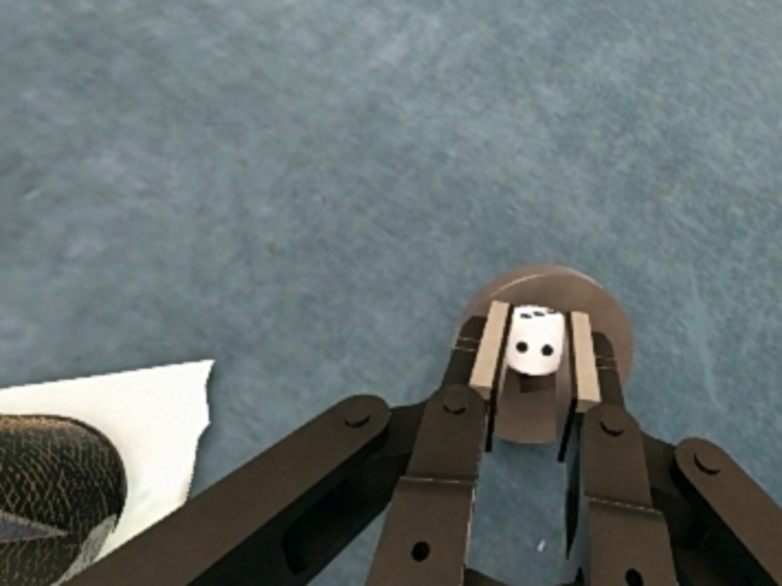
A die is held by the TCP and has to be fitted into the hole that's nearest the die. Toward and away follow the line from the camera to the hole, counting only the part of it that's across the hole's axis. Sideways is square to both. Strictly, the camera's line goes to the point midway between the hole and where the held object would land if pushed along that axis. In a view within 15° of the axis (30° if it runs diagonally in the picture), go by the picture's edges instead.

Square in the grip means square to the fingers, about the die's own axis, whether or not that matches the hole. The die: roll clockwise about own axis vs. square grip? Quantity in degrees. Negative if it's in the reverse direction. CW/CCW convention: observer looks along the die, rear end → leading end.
0
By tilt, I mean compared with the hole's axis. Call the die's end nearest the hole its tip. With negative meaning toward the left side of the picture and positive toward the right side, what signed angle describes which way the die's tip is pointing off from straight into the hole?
+10°
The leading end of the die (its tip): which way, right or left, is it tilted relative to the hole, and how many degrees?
Right, 10°
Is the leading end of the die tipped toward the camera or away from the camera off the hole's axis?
Away
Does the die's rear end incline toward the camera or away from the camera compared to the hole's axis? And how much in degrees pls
Toward, 10°
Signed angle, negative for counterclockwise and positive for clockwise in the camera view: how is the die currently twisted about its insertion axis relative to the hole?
11°
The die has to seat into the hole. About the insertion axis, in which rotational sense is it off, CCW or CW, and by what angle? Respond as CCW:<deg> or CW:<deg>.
CW:11
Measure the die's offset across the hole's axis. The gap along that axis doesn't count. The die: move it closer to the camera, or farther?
Farther
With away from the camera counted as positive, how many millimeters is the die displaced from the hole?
-21 mm
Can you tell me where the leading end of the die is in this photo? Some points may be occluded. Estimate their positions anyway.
(535, 330)
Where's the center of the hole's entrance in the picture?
(547, 363)
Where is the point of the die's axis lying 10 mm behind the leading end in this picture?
(535, 341)
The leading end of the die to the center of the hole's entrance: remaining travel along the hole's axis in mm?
13 mm
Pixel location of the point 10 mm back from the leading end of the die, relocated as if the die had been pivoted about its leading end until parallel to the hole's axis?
(542, 343)
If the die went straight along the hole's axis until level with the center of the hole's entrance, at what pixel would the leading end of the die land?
(528, 316)
